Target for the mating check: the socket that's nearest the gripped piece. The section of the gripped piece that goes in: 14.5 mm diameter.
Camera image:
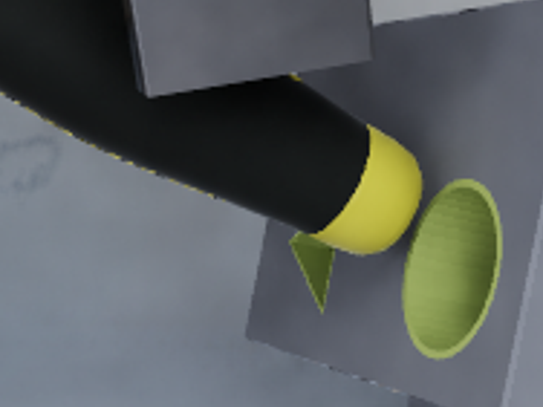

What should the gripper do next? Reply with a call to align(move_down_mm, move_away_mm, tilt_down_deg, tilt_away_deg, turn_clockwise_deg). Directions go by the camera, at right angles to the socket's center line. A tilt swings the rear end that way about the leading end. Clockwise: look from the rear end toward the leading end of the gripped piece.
align(4.8, -10.2, 14, 1, 0)
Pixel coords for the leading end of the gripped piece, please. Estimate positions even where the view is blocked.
(399, 212)
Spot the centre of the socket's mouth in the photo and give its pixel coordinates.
(449, 268)
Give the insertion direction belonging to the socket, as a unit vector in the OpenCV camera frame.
[0.89, 0.16, 0.44]
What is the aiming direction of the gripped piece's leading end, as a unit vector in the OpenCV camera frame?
[0.81, 0.38, 0.45]
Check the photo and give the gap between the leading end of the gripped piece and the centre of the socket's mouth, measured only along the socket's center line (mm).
2 mm
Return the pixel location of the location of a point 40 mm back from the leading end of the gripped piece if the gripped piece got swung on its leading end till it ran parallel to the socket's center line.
(49, 135)
